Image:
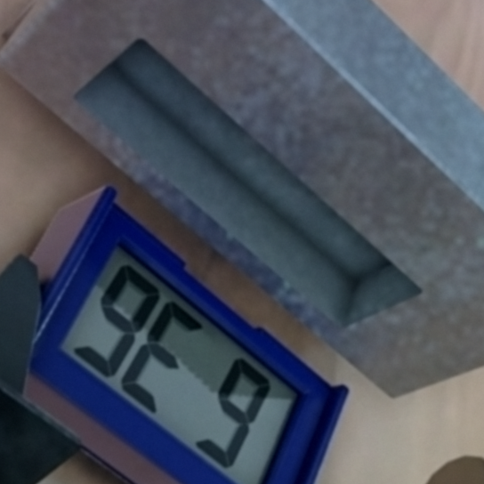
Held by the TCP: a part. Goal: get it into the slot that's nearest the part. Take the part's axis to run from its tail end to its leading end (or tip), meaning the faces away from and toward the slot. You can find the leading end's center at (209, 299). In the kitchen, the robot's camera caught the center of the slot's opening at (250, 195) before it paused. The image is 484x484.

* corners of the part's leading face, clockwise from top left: (59, 207), (110, 181), (353, 388), (291, 398)
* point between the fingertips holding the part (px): (151, 396)
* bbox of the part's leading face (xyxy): [59, 181, 353, 398]
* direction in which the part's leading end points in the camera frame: [0.41, -0.77, 0.50]
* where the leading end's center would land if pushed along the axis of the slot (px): (214, 287)
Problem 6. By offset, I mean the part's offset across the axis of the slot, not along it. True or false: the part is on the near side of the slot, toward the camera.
False
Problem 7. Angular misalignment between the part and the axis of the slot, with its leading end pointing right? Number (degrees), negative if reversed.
2
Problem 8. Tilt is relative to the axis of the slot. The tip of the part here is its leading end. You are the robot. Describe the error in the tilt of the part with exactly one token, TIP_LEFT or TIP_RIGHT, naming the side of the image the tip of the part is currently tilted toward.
TIP_RIGHT
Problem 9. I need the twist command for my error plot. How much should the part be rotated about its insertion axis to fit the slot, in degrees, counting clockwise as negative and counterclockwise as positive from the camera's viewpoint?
3°
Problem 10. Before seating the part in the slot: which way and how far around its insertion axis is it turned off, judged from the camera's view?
clockwise 3°
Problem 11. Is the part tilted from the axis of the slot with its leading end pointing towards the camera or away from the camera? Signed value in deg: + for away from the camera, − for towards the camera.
-9
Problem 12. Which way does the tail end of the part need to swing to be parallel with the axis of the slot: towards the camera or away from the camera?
towards
